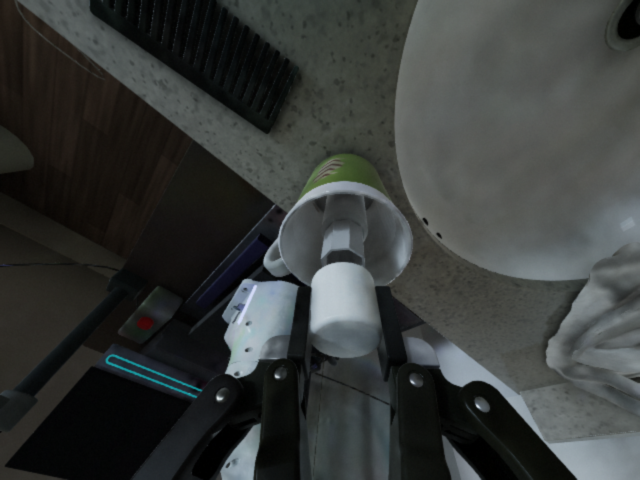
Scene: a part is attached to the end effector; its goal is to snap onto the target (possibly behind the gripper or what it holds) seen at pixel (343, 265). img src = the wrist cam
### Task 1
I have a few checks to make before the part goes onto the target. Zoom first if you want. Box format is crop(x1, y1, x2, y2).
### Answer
crop(280, 200, 430, 350)
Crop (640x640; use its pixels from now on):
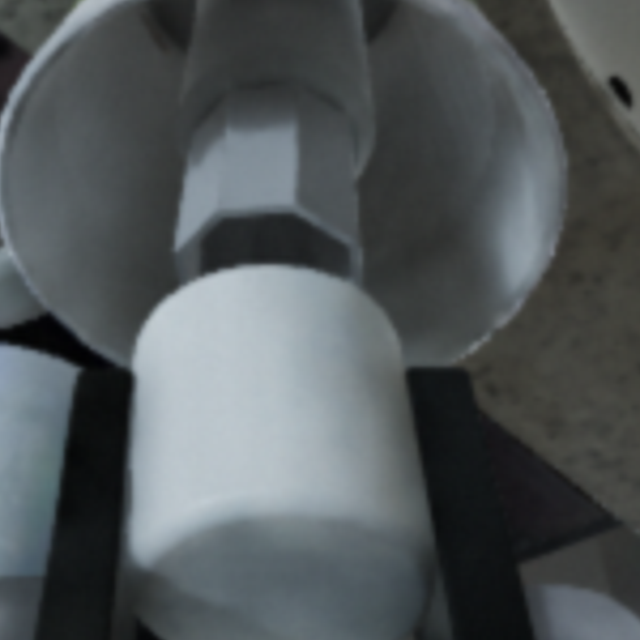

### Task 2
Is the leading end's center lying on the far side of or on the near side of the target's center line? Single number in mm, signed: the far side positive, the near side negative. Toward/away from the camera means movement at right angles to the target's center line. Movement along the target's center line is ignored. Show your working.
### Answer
Leading end at (265, 354), target at (268, 278)
Gap along the axis ≈ 17.8 mm
Pushed straight on, it lands at (269, 263)
Its miss has a component of 14.6 px to the near side
Scale that way ≈ 5.04 px/mm
Offset = 14.6 / 5.04 = 2.9 mm
=> -2.9

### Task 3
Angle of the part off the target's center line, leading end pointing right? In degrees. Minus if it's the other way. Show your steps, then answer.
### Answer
Leading end at (265, 354)
30 mm back along its center line: (277, 564)
If it were straight, that would be at (256, 564)
The difference has a component of 20.5 px right
At about 9.44 px/mm, that's 20.5 / 9.44 = 2.2 mm
Its back end leans asin(2.2 / 30) = 4° that way, so its leading end points left
=> -4
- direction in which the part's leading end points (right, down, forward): [0.04, -0.59, 0.80]
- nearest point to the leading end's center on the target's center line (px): (265, 369)
